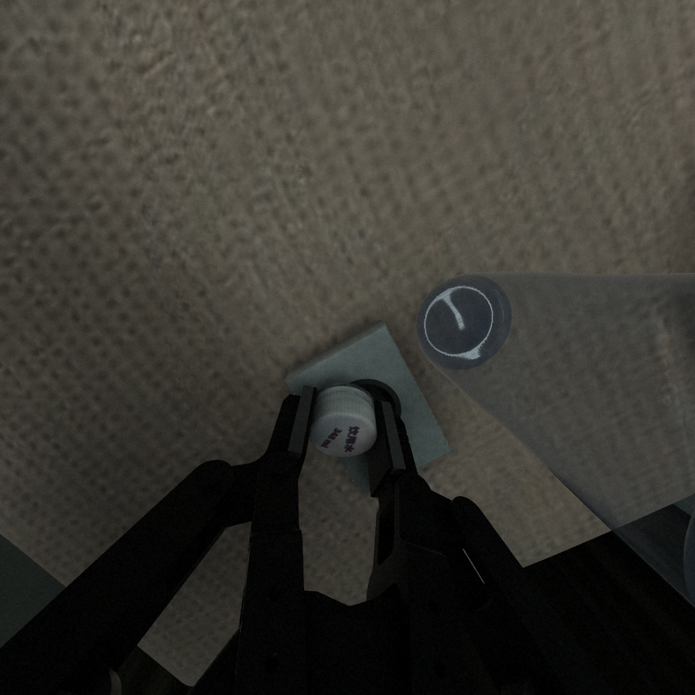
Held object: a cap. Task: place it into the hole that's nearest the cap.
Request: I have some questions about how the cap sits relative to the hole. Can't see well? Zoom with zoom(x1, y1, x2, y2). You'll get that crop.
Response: zoom(260, 310, 460, 510)
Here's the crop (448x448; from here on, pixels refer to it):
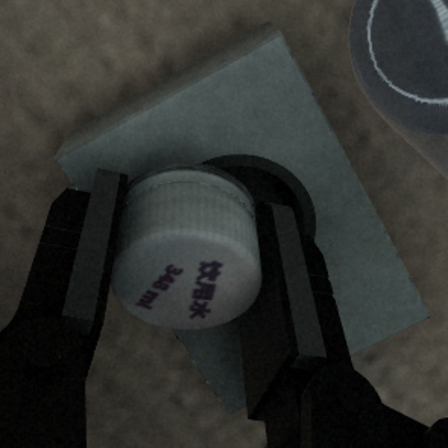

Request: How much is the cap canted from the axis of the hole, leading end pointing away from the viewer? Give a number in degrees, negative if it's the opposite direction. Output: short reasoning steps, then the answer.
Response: If it were straight, the cap would be seen about 28° from end-on
It's seen about 46° from end-on
Its rear end leans 46 - 28 = 18° away from the viewer, so its leading end points toward the viewer
So: -18

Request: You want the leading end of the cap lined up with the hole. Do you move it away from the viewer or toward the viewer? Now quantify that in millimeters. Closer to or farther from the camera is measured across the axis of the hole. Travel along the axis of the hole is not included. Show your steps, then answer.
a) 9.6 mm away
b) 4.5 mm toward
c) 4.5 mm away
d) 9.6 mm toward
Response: Leading end at (185, 214), hole at (236, 229)
Gap along the axis ≈ 7.8 mm
Pushed straight in, it lands at (185, 199)
Its miss has a component of 36.0 px toward the viewer
Scale that way ≈ 3.76 px/mm
Offset = 36.0 / 3.76 = 9.6 mm
So: a

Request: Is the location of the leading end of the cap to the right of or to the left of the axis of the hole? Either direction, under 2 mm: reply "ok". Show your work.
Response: Leading end at (185, 214), hole at (236, 229)
Gap along the axis ≈ 7.8 mm
Pushed straight in, it lands at (185, 199)
Its miss has a component of 47.7 px to the left
Scale that way ≈ 4.13 px/mm
Offset = 47.7 / 4.13 = 11.5 mm
So: left

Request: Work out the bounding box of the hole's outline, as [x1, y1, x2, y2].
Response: [168, 165, 304, 289]

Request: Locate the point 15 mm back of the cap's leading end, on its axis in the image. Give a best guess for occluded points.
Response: (184, 270)

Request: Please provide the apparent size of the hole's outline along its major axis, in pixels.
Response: 136 px

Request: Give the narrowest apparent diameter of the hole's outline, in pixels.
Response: 122 px

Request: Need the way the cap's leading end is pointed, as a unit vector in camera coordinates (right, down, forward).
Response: [0.00, -0.54, 0.84]

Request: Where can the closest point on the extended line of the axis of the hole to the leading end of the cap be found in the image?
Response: (240, 246)
